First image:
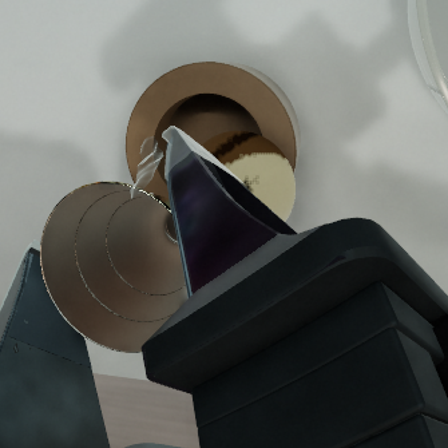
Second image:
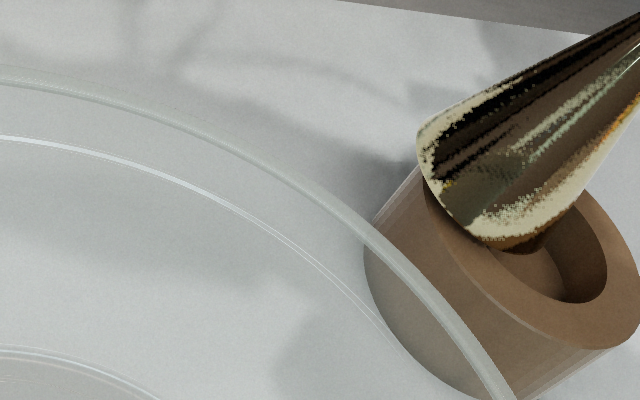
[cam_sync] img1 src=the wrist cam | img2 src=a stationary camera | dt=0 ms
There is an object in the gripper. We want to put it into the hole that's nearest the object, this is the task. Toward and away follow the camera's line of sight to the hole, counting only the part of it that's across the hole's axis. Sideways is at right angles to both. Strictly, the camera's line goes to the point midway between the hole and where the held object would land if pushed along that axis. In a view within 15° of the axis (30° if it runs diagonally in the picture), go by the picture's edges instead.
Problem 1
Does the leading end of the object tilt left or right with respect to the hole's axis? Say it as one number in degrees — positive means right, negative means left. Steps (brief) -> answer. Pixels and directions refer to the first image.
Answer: Leading end at (239, 188)
50 mm back along its center line: (206, 209)
If it were straight, that would be at (216, 219)
The difference has a component of 10.1 px left
At about 2.66 px/mm, that's 10.1 / 2.66 = 3.8 mm
Its tail end leans asin(3.8 / 50) = 4° that way, so its leading end points right
Answer: 4
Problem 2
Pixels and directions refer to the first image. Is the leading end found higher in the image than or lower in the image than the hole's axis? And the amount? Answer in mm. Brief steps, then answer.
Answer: Leading end at (239, 188), hole at (207, 150)
Gap along the axis ≈ 2.9 mm
Pushed straight in, it lands at (240, 186)
Its miss has a component of 33.0 px toward the bottom of the picture
Scale that way ≈ 2.12 px/mm
Offset = 33.0 / 2.12 = 15.6 mm
Answer: 15.6 mm lower
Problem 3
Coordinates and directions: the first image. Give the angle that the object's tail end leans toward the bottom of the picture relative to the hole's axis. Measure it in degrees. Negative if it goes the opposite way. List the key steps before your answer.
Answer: Leading end at (239, 188)
50 mm back along its center line: (206, 209)
If it were straight, that would be at (216, 219)
The difference has a component of 8.2 px toward the top of the picture
At about 2.6 px/mm, that's 8.2 / 2.6 = 3.2 mm
Its tail end leans asin(3.2 / 50) = 4° that way, so its leading end points toward the bottom of the picture
Answer: -4
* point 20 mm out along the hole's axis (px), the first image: (197, 158)
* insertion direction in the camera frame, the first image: [0.35, -0.23, 0.91]
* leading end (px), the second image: (483, 181)
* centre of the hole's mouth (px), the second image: (537, 228)
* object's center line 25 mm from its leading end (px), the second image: (543, 131)
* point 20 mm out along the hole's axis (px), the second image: (581, 188)
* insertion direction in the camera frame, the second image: [-0.44, 0.61, 0.66]
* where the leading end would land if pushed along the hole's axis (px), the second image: (478, 187)
